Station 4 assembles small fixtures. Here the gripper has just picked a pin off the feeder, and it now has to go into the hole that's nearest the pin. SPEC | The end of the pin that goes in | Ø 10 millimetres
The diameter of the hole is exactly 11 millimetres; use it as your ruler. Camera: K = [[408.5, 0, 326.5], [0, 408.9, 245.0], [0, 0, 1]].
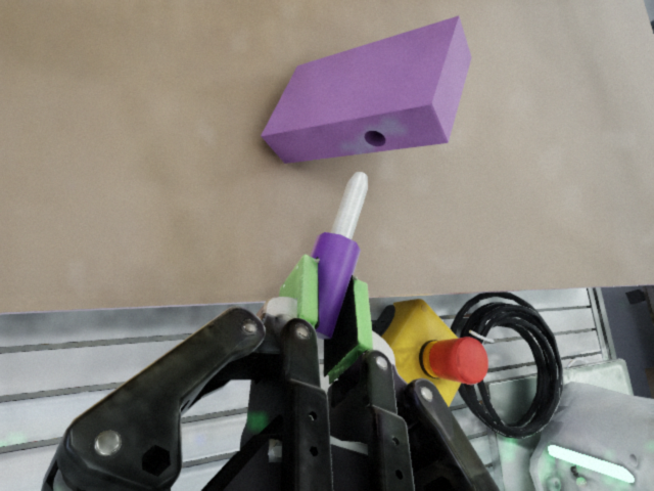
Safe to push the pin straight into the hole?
No. Swing the pin's back end 4 degrees towards the camera, pivoting on its leading end. Move the pin 0.0020 m towards the camera. Then guide it straight in.
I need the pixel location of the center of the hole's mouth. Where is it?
(374, 138)
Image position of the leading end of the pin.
(361, 175)
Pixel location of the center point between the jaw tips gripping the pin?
(322, 283)
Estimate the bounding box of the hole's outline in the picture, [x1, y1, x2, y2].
[364, 130, 385, 146]
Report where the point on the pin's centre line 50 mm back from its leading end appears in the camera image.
(329, 270)
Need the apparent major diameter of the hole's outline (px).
22 px
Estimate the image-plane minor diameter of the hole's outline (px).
15 px
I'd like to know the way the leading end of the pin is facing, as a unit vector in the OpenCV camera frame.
[0.30, -0.89, 0.34]
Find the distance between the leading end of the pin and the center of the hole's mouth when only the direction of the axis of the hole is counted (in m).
0.0214 m
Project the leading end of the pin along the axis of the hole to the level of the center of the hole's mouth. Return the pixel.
(373, 141)
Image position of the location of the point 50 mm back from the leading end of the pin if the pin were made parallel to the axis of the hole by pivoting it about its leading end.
(327, 266)
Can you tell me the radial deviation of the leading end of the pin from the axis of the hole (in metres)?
0.0021 m
